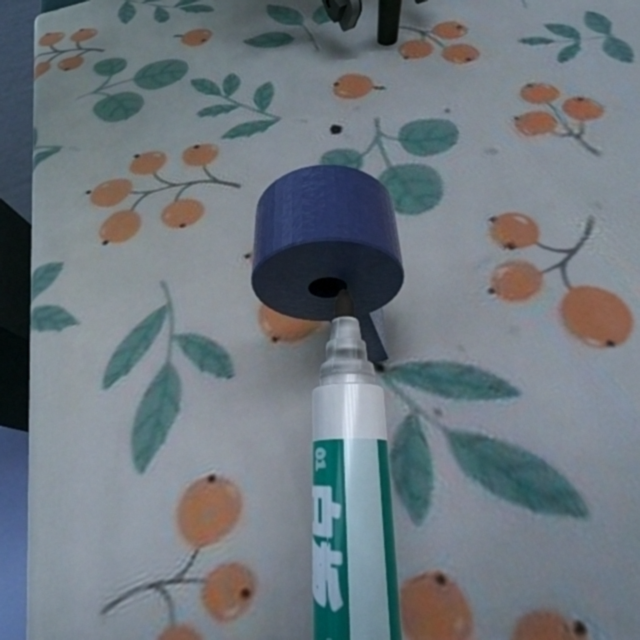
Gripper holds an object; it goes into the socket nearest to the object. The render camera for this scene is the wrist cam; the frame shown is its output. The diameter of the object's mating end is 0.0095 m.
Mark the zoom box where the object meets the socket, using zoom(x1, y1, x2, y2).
zoom(220, 210, 440, 430)
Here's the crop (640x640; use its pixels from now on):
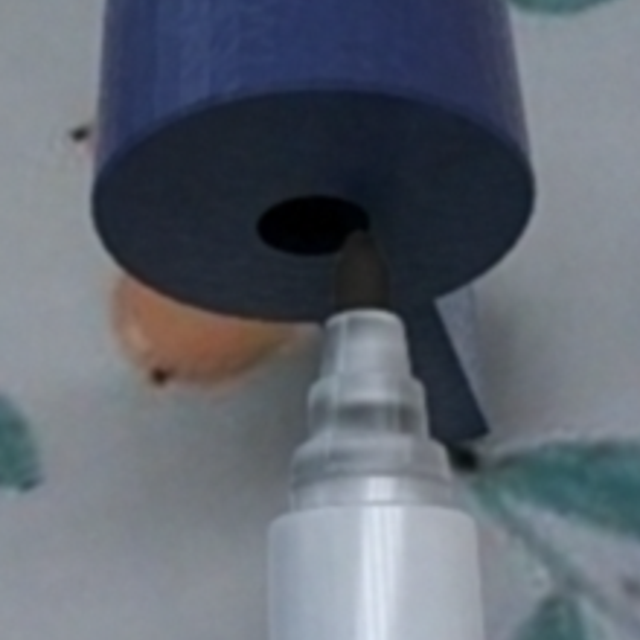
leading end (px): (360, 235)
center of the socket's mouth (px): (313, 227)
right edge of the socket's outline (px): (370, 224)
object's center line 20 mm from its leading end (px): (368, 455)
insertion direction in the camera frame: [-0.03, -0.89, 0.45]
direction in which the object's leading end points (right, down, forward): [-0.01, -0.92, 0.39]
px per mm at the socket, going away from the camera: 5.9
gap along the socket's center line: 1.0 mm
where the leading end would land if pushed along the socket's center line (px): (359, 226)
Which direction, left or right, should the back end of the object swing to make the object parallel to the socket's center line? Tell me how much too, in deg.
1° right
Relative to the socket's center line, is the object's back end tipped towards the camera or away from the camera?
away
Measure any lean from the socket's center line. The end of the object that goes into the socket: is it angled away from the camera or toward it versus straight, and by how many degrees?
Toward the camera, 4°
